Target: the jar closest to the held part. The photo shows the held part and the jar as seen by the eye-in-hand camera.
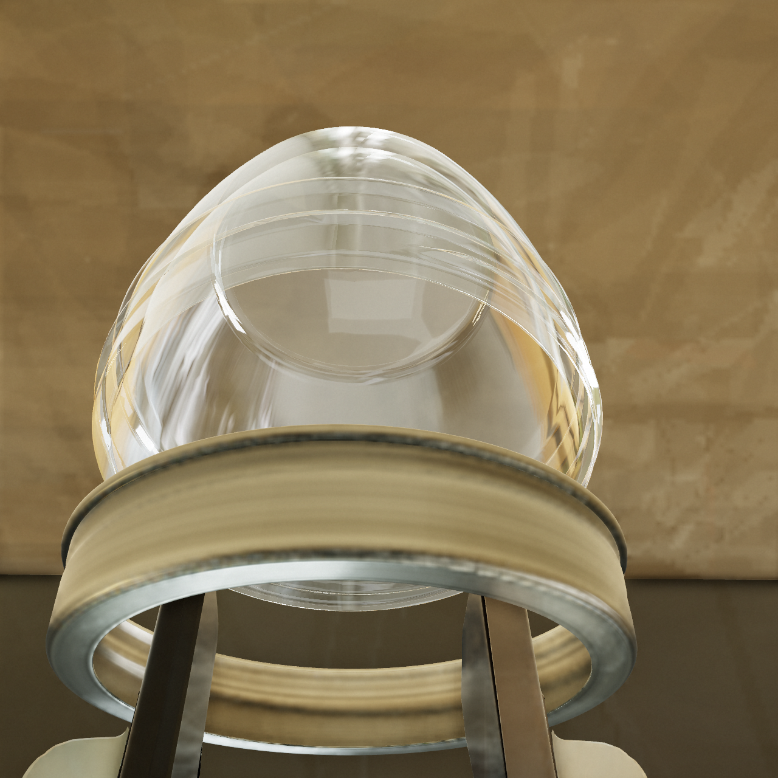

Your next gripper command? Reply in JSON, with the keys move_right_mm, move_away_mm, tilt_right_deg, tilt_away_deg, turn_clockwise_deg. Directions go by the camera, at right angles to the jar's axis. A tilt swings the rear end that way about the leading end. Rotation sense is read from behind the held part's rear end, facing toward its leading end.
{"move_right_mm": -0.8, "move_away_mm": -11.4, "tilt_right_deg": 0, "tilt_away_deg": -11, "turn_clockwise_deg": 0}
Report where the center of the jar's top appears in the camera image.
(346, 468)
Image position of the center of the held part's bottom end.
(348, 578)
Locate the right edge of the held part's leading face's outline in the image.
(615, 583)
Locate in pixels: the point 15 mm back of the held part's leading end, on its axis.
(345, 670)
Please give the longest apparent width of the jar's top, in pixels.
510 px
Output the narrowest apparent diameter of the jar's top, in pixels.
358 px
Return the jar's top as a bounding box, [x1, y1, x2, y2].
[89, 254, 599, 612]
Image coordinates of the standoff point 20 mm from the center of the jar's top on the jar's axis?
(342, 567)
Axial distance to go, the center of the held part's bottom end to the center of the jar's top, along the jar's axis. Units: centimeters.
1.36 cm
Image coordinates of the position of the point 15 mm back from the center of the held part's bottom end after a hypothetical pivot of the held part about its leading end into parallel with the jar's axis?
(345, 661)
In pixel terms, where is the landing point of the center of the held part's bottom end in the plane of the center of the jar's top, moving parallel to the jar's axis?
(350, 514)
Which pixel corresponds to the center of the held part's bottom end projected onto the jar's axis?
(344, 532)
